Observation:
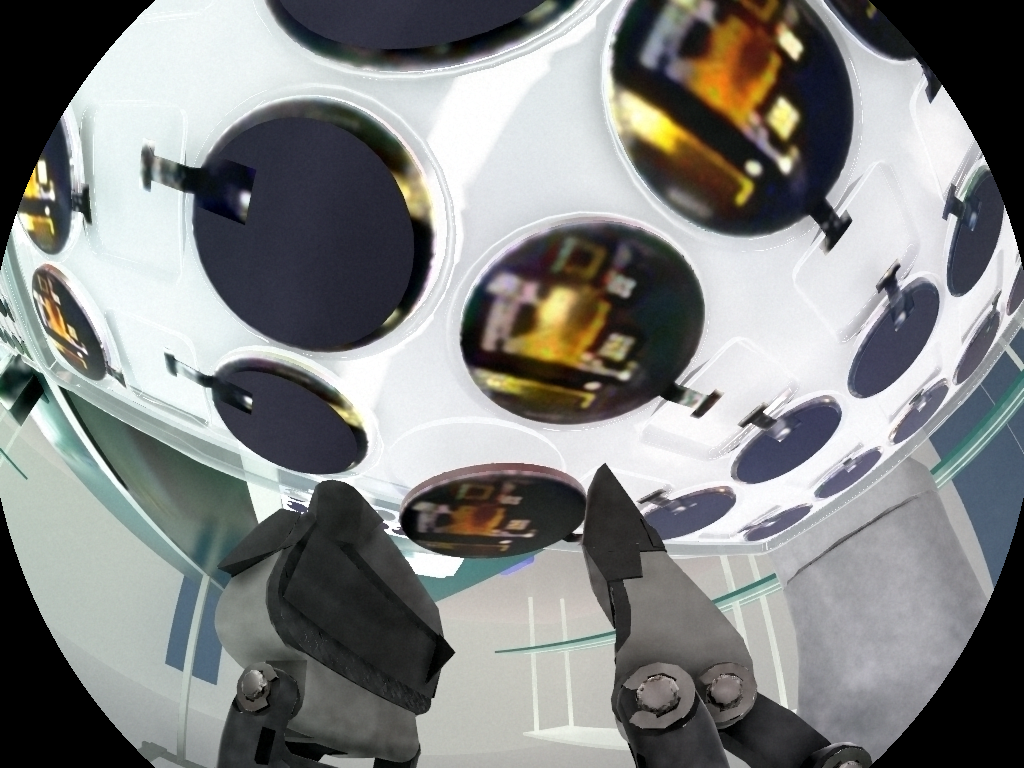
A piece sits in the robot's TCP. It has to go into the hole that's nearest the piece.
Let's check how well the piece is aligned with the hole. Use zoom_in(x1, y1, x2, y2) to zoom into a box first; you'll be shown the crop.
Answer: zoom_in(300, 300, 680, 680)
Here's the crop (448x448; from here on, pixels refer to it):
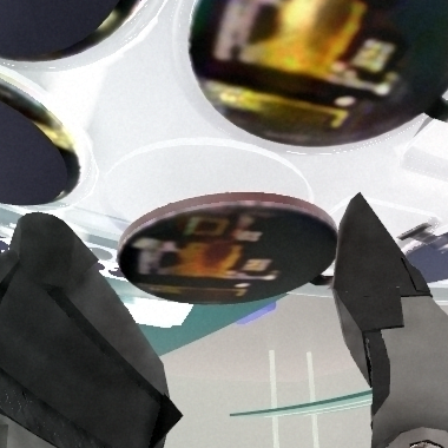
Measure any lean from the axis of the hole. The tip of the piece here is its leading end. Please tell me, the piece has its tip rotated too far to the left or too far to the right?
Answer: Too far to the left.
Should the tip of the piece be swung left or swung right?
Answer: It should be swung right.
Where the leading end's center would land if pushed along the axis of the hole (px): (228, 204)
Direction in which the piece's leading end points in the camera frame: [-0.12, -0.66, 0.74]
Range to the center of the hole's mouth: 9.9 cm
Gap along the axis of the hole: 12.2 mm
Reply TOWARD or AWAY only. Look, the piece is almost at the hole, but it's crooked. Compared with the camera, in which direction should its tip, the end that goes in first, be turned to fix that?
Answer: TOWARD
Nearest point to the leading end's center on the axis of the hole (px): (204, 260)
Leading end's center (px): (228, 253)
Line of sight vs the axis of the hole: 60°
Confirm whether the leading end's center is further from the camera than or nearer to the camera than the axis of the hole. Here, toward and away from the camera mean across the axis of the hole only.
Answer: Nearer
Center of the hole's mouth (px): (206, 212)
